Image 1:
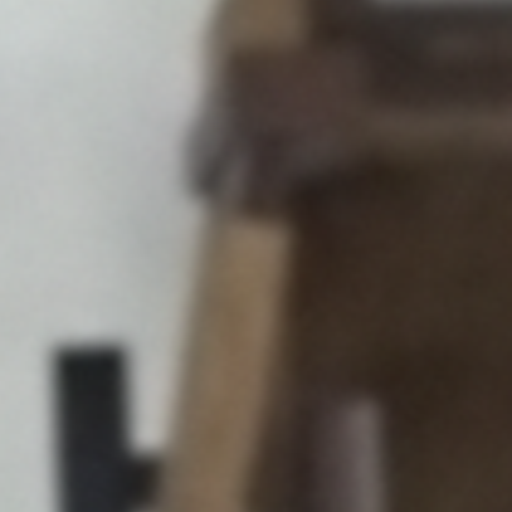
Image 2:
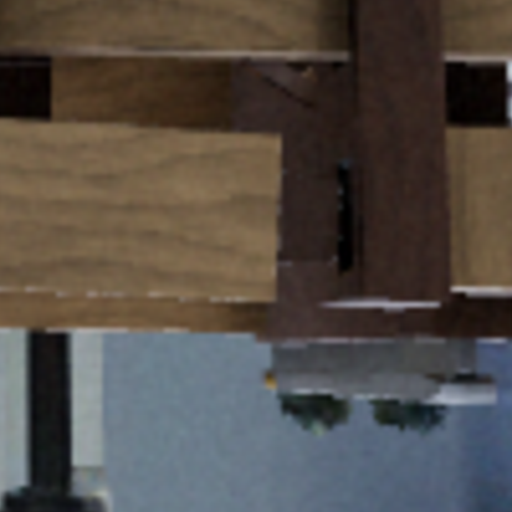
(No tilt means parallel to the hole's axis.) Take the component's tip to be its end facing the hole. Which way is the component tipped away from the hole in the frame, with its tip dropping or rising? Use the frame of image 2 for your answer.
dropping
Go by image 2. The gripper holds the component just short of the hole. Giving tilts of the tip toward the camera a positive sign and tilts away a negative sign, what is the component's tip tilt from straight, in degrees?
-12.3°
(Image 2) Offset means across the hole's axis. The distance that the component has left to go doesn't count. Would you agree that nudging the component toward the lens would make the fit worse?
Yes
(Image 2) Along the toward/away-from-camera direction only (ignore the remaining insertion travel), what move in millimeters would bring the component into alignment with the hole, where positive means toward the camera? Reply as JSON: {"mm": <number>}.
{"mm": -2.5}
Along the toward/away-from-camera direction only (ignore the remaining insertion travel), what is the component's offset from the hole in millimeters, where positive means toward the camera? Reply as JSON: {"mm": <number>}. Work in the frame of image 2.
{"mm": 2.5}
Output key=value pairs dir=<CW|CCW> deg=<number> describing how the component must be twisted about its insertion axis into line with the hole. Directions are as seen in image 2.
dir=CCW deg=6.3
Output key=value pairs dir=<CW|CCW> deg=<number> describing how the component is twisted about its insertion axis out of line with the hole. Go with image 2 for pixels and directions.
dir=CW deg=6.3
